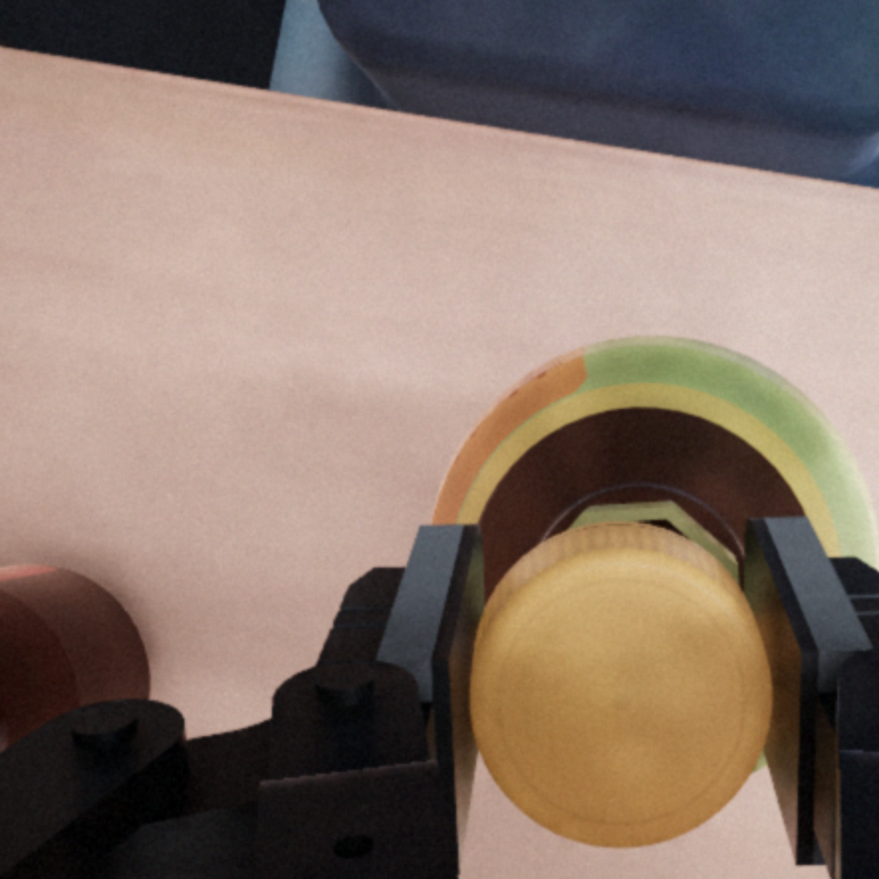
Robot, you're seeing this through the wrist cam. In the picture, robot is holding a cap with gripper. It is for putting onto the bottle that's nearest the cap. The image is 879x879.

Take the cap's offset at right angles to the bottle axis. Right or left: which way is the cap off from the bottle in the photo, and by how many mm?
Left, 2 mm
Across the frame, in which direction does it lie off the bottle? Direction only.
left
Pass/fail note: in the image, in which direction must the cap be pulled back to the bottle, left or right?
Right
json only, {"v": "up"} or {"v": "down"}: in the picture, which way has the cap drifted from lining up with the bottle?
{"v": "down"}
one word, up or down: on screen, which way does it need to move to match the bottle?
up
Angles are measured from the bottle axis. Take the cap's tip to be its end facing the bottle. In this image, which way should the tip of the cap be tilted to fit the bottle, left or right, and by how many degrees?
Right, 4.8 degrees
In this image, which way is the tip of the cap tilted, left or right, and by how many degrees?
Left, 4.8 degrees
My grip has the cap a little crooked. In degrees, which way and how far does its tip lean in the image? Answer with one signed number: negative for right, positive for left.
4.8°
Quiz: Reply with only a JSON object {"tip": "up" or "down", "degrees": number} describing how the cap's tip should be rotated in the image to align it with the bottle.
{"tip": "down", "degrees": 4.1}
